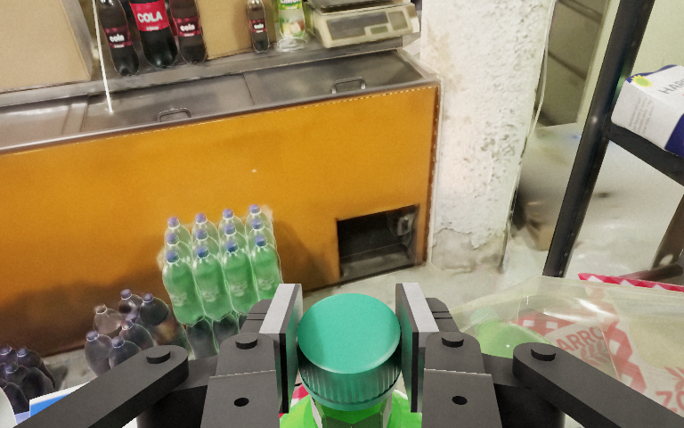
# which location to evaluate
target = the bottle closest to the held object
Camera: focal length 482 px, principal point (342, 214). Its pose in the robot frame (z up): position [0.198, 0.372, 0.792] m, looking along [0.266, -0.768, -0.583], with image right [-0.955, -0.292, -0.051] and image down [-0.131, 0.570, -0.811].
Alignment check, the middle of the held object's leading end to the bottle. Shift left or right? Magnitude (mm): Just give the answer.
0.4 mm left
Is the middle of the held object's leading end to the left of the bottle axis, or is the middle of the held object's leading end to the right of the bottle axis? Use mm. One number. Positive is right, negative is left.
0.4
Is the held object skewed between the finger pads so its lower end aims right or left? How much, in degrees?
2° right
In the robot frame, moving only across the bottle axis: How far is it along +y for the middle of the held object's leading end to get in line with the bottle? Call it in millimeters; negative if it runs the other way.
1.6
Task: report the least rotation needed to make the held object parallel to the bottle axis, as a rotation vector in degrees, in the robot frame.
[0, 0, 0]
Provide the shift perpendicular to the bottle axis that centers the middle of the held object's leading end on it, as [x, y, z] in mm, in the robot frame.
[-0.1, 1.6, 0.0]
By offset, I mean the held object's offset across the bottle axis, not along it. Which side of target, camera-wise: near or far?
Far.
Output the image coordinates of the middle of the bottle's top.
(350, 389)
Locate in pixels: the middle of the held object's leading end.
(350, 364)
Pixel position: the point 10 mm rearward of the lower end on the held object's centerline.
(349, 342)
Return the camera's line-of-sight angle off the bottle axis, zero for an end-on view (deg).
34
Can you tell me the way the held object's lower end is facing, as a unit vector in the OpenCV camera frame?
[0.05, 0.81, 0.58]
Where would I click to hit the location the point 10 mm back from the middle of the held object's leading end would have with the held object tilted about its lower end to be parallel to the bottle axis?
(349, 342)
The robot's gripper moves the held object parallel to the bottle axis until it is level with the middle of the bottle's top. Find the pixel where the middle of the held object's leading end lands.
(351, 385)
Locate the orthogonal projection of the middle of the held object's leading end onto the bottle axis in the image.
(349, 368)
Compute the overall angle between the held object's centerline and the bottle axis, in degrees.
0
